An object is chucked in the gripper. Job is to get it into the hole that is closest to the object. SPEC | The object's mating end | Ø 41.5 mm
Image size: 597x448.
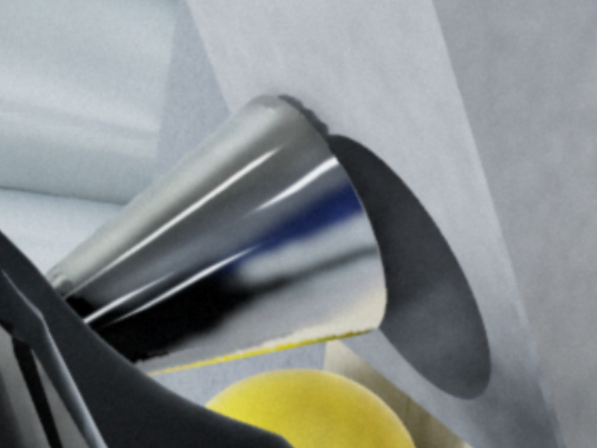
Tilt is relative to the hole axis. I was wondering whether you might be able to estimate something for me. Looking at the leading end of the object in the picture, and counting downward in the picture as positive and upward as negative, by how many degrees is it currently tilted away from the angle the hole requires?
+1.8°
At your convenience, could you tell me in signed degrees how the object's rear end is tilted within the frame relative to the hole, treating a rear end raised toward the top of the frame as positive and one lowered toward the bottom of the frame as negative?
+1.8°
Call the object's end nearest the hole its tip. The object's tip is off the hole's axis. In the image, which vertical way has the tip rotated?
Down
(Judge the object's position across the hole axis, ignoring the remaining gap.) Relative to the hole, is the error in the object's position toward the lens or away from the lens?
Away from the lens
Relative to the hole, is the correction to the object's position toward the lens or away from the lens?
Toward the lens
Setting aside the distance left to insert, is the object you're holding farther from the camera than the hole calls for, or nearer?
Farther
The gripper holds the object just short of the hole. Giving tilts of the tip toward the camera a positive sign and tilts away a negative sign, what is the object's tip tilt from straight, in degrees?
-3.7°
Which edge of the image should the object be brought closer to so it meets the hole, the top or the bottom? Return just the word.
bottom
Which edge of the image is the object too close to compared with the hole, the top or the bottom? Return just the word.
top
